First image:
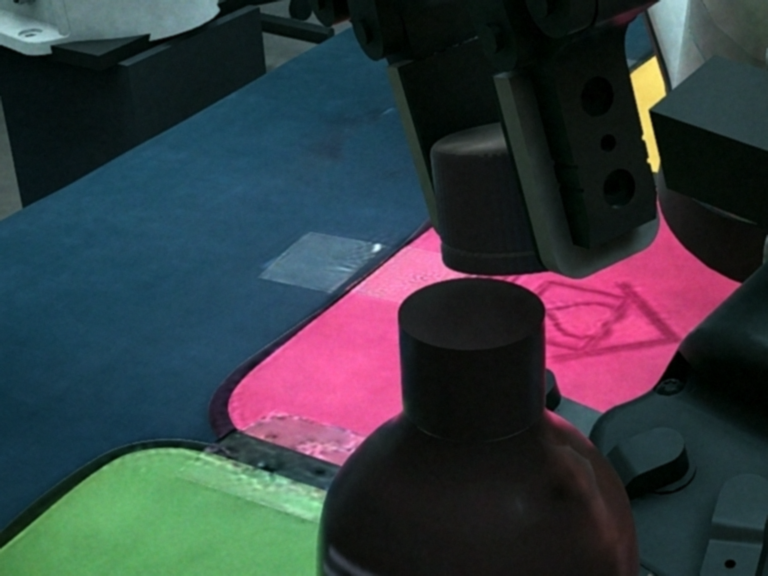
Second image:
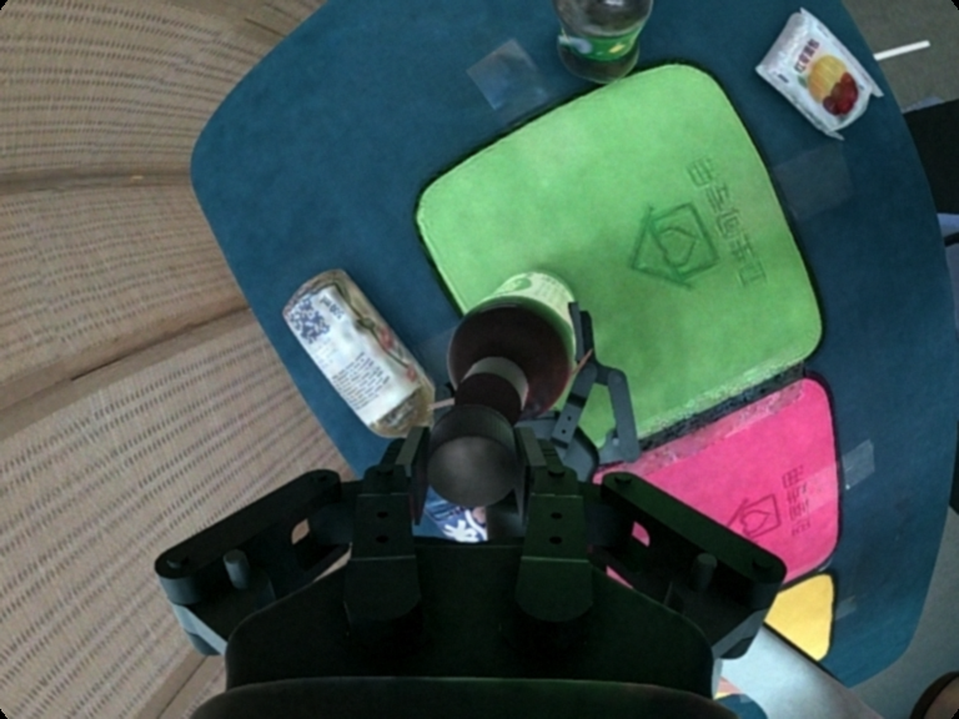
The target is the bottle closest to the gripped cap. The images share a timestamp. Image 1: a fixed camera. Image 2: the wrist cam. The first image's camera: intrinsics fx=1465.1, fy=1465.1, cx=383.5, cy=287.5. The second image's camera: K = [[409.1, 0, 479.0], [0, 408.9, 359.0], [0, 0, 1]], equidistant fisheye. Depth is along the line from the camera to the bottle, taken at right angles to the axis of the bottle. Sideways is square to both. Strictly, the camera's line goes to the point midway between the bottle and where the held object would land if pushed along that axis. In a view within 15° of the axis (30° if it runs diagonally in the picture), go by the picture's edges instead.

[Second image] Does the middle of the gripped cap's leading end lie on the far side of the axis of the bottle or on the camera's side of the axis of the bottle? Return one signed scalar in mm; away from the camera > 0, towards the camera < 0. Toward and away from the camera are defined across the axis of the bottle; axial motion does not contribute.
+11.5
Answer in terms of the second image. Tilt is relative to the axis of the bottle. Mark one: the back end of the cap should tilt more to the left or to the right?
left
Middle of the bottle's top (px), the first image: (471, 311)
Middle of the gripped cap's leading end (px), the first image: (530, 254)
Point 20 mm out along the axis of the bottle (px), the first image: (468, 215)
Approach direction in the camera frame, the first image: [0.06, 0.88, 0.48]
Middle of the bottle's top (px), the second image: (487, 405)
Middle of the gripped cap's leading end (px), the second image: (472, 440)
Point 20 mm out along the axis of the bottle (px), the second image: (475, 427)
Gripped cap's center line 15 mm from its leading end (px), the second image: (471, 462)
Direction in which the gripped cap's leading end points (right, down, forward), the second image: [-0.01, -0.35, 0.94]
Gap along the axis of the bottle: 10.5 mm
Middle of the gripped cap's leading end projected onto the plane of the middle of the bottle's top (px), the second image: (478, 428)
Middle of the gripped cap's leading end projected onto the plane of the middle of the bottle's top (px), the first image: (531, 303)
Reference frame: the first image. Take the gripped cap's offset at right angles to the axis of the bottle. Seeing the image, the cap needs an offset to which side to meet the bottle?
The left
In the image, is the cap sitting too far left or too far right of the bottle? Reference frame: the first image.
Right
